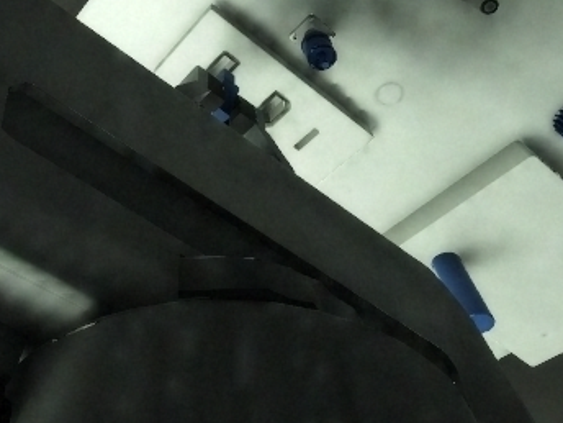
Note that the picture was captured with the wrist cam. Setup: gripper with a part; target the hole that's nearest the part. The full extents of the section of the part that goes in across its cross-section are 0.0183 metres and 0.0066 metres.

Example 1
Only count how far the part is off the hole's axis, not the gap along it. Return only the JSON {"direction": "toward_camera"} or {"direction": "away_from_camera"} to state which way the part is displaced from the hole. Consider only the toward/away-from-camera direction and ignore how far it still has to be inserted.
{"direction": "toward_camera"}
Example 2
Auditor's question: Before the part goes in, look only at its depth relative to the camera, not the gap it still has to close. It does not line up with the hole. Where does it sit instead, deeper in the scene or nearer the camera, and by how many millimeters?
Nearer the camera, 2.1 mm
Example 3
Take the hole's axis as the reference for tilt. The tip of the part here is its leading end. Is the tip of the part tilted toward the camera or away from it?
toward
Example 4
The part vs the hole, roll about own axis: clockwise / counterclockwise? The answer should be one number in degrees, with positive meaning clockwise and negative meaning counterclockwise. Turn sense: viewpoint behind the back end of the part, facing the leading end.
1
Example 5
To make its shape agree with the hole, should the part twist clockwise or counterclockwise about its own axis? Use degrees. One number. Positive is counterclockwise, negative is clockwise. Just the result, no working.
1
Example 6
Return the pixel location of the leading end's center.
(217, 83)
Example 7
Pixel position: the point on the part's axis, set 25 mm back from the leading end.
(215, 115)
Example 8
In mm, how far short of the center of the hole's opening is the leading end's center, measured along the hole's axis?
16.1 mm
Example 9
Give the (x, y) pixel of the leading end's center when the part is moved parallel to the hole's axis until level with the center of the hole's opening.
(218, 67)
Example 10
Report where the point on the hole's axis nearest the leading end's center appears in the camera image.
(217, 87)
